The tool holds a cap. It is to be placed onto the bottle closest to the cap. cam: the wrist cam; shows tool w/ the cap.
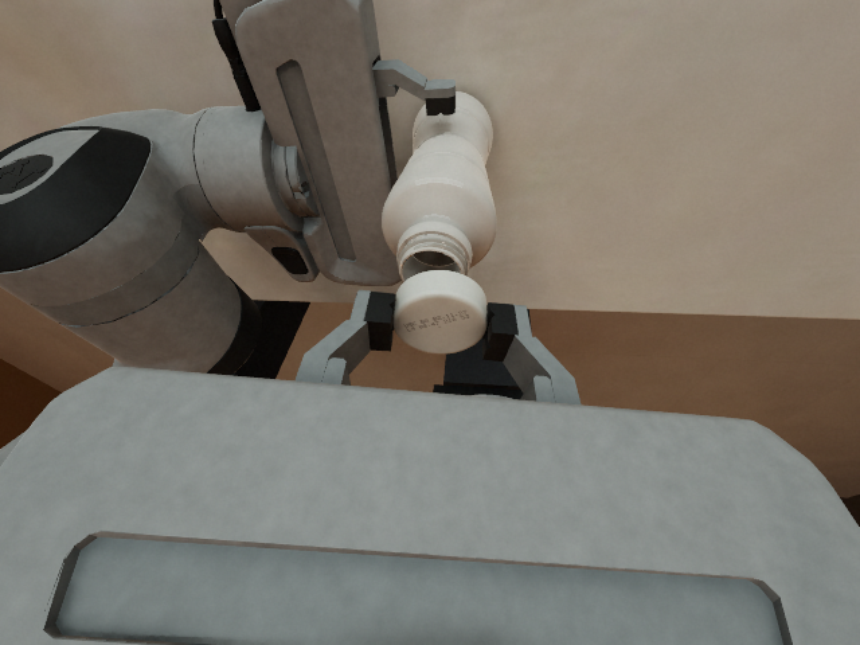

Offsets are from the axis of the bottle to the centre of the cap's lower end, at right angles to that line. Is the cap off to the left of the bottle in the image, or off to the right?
It's off to the right.

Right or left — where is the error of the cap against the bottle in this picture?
Right

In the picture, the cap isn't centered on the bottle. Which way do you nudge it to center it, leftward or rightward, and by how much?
Leftward, 6.0 mm

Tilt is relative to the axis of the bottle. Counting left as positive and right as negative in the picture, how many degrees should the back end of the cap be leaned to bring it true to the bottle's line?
3°

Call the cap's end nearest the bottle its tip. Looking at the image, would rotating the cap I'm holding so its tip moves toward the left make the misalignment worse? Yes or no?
Yes

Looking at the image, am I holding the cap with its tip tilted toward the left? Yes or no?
Yes

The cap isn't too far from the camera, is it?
No, it isn't.
